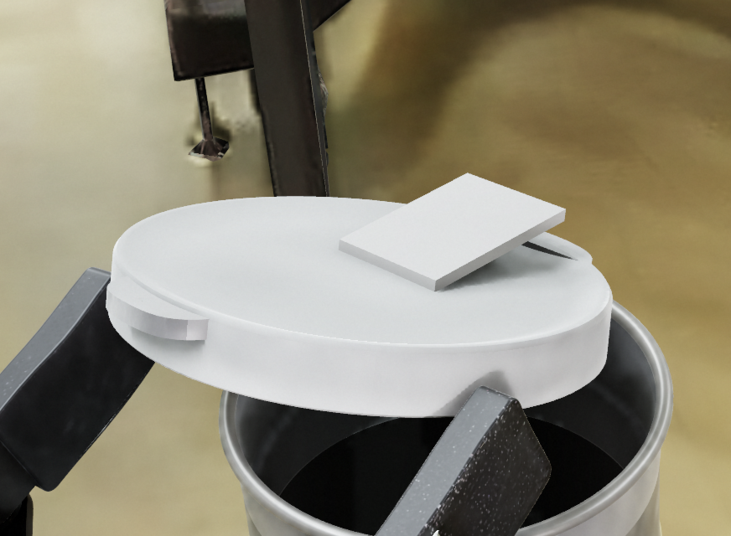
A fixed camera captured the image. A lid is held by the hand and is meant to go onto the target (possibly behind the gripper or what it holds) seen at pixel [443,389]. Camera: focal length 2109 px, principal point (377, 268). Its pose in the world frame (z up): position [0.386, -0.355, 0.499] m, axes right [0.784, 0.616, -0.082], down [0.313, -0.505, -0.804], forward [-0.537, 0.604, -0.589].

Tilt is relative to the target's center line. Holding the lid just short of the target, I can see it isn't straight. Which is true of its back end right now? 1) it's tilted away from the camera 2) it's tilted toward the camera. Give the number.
1
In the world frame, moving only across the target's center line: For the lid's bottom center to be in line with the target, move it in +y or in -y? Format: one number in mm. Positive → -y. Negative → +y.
-13.3
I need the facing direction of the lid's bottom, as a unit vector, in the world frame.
[0.07, -0.37, -0.93]
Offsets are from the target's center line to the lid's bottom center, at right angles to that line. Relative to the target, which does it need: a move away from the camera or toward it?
away
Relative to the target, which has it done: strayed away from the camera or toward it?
toward
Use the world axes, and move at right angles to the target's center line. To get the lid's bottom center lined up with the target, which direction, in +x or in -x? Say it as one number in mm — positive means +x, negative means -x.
7.4
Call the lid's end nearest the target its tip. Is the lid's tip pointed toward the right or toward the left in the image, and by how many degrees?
Toward the left, 11°
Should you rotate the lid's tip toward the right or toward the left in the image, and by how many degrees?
Toward the right, 11°
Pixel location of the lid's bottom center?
(357, 331)
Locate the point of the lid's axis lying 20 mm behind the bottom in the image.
(368, 222)
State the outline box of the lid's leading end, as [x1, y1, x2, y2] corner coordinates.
[107, 257, 605, 422]
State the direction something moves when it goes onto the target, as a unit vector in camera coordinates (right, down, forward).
[0.08, 0.80, 0.59]
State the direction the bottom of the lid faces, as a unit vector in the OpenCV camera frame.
[-0.10, 0.95, 0.29]
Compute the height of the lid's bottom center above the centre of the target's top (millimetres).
19.2 mm
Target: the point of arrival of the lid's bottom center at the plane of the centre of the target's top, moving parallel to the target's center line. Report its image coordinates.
(366, 415)
